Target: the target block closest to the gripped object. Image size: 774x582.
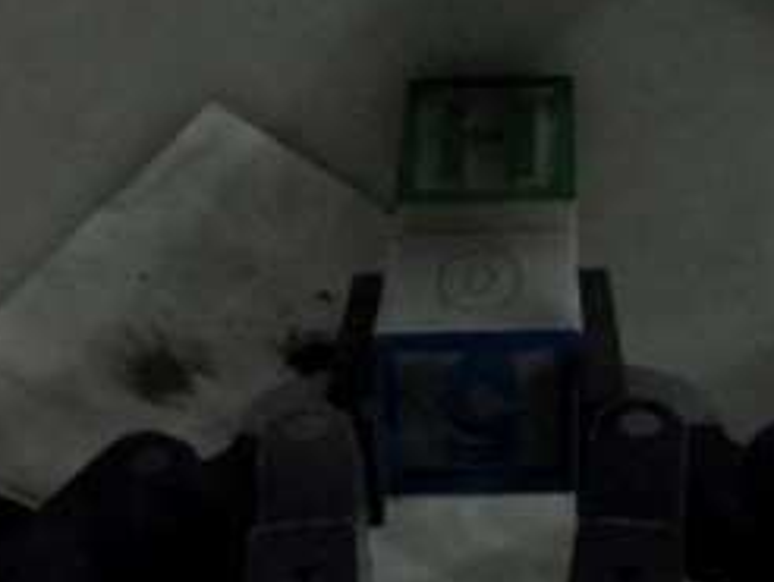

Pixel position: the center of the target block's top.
[489, 263]
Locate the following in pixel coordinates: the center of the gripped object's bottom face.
[485, 313]
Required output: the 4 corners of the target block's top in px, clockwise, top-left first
[392, 204], [577, 202], [576, 316], [413, 316]
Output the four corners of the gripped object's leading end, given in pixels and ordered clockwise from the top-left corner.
[390, 236], [573, 232], [572, 385], [404, 388]
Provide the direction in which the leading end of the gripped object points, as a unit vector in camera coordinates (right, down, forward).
[0.08, -0.53, 0.85]
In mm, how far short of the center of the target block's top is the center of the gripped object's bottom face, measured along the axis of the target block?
8.0 mm
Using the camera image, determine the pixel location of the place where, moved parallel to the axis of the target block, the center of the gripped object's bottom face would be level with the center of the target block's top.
[487, 275]
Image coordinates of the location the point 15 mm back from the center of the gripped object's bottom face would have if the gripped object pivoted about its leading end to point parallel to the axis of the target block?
[481, 389]
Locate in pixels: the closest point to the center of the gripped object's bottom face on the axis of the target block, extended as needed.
[487, 301]
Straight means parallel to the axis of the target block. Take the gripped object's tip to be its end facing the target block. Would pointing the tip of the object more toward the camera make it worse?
No
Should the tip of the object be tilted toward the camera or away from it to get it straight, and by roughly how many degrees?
Toward the camera, 21.9°
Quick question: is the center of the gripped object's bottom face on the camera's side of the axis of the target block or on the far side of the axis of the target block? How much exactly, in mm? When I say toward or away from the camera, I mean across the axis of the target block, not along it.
3.4 mm to the far side
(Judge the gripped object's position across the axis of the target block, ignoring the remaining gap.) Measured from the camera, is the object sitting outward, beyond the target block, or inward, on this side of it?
Outward
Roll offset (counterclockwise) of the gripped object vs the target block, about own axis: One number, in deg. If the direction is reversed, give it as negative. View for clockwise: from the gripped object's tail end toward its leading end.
-0.8
